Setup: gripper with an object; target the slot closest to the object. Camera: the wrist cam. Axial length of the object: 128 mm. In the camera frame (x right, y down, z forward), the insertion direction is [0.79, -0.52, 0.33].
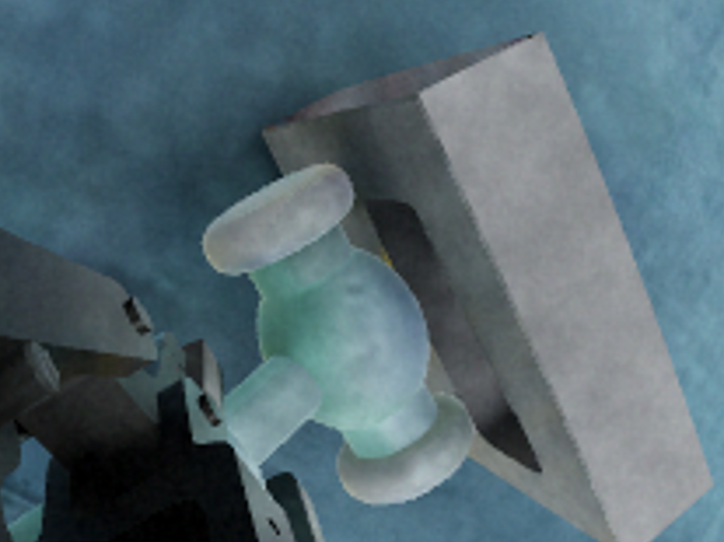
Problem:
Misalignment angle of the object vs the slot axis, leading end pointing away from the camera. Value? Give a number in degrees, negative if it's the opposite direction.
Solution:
23.1

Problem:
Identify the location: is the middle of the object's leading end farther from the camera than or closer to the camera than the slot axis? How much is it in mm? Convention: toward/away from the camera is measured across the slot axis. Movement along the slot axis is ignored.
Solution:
Hard to tell from this view: probably between 6.0 mm closer and 6.0 mm farther. A closer look or another angle would help.

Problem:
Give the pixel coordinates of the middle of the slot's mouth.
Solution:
(453, 339)

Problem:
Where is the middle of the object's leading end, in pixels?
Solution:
(392, 295)

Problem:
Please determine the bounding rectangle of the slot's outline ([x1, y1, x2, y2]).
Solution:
[357, 197, 550, 482]

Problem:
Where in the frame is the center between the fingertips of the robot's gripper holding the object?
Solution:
(213, 457)

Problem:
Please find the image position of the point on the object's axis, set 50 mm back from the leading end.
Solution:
(247, 426)

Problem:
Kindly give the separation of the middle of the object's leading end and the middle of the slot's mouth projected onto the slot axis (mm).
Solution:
6.6 mm

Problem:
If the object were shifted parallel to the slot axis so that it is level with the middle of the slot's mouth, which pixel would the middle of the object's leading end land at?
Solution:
(415, 281)
